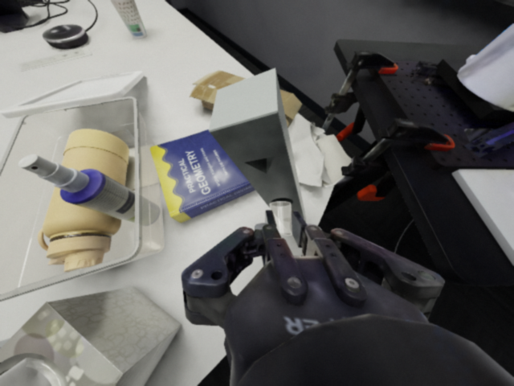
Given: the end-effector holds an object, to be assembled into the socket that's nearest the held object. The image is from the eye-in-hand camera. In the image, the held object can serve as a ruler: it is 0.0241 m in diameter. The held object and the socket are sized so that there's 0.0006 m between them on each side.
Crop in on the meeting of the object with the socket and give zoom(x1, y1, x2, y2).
zoom(250, 160, 350, 260)
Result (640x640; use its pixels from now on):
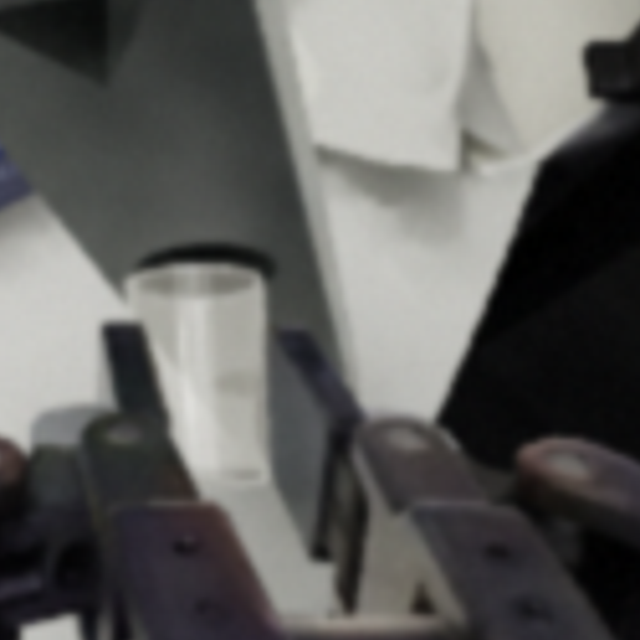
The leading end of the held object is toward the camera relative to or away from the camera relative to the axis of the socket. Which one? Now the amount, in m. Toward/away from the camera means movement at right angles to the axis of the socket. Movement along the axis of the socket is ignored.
Can't tell exactly from this view: probably between 0.0020 m toward and 0.0090 m away. I'd look again from closer, or from another side.
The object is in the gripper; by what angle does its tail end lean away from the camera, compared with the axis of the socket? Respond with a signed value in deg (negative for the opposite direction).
6
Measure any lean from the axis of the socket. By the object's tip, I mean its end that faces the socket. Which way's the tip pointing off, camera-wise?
Toward the camera.
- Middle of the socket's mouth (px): (204, 271)
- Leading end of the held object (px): (193, 282)
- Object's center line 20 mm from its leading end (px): (198, 395)
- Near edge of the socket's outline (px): (203, 243)
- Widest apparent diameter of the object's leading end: 136 px
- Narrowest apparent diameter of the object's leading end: 35 px
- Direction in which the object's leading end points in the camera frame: [0.01, -0.94, 0.33]
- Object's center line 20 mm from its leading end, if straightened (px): (198, 393)
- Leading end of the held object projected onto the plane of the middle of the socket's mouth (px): (193, 271)
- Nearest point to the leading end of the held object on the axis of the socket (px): (205, 282)
